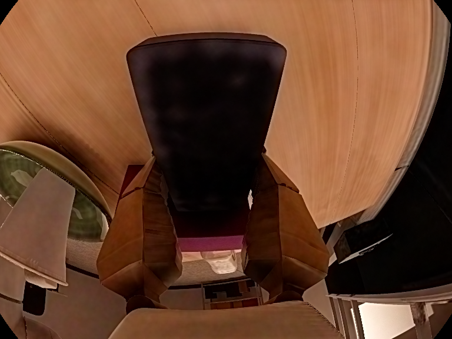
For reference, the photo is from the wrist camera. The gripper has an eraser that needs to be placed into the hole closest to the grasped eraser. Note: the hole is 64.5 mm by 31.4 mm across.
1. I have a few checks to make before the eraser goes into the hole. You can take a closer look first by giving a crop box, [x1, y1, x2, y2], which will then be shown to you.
[70, 0, 320, 250]
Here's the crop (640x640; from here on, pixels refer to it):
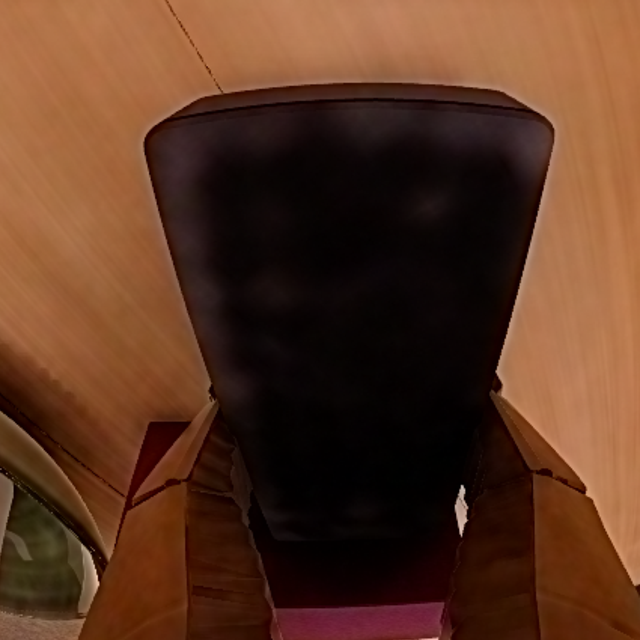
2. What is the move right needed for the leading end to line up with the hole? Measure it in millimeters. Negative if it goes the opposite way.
-35
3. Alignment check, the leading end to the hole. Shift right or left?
Left
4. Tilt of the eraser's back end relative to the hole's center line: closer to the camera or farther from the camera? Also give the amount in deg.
Closer, 1 degree
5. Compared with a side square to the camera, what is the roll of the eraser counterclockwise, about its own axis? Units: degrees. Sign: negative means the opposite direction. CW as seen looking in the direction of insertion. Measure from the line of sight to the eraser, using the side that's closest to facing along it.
-1
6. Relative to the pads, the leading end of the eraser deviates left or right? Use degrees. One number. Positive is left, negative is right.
-1
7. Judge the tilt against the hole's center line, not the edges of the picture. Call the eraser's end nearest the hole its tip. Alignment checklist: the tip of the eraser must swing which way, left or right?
left
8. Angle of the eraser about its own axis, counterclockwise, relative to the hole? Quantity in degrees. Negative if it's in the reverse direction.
-1
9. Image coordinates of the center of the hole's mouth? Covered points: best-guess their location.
x=261, y=513
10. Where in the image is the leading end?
x=359, y=507
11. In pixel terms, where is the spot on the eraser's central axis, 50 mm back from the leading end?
x=354, y=408
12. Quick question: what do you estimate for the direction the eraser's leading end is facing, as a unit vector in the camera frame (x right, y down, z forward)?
[-0.04, 0.65, 0.76]
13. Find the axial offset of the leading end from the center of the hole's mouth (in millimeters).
4 mm
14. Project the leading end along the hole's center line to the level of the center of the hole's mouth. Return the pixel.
x=358, y=513
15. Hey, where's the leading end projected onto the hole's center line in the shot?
x=259, y=507
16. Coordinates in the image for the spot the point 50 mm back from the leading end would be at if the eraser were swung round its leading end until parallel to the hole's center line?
x=365, y=403
